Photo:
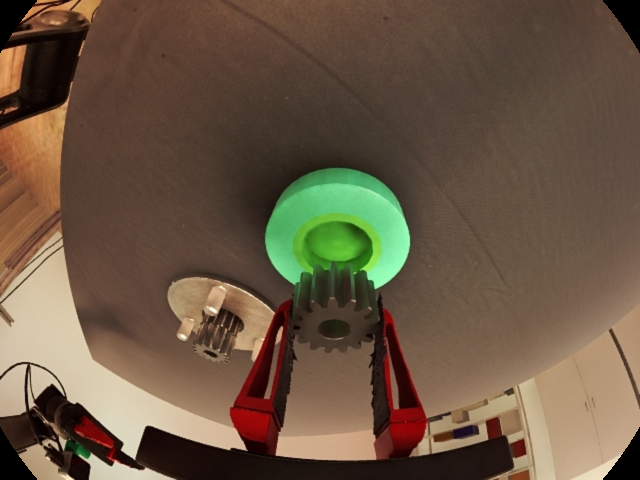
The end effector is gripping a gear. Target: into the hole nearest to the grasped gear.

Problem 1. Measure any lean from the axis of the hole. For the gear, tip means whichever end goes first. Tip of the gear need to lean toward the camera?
Yes

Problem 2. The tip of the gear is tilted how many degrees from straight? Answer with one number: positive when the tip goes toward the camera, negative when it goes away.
-5°

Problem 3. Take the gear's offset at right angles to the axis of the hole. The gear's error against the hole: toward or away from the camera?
Toward

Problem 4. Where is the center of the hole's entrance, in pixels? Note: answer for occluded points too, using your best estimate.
(336, 250)

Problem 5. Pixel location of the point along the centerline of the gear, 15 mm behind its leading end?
(334, 313)

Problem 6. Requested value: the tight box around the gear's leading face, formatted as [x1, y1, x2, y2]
[295, 260, 374, 317]

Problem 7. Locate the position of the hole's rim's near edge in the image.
(338, 220)

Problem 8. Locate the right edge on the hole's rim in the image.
(373, 252)

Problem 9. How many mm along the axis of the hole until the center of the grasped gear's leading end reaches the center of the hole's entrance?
35.7 mm
